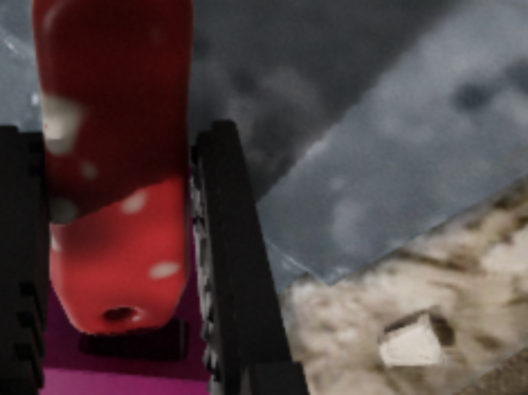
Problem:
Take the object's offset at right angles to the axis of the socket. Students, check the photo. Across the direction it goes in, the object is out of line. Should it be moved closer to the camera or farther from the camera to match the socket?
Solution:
Closer
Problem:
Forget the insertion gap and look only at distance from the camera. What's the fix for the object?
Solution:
Move it toward the camera.
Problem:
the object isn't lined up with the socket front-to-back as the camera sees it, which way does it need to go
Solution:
forward, toward the camera
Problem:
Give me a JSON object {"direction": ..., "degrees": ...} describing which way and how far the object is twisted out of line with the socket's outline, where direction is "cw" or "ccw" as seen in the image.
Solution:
{"direction": "ccw", "degrees": 11}
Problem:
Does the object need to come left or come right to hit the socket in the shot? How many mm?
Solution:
Right, 2.9 mm
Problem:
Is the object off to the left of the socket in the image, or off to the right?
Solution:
It's off to the left.
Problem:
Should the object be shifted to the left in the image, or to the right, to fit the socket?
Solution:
It should be shifted to the right.
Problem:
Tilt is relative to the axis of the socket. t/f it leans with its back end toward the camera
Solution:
true
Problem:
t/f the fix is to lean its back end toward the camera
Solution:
false
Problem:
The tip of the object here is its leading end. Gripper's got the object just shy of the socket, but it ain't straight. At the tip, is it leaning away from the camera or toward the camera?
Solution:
Away
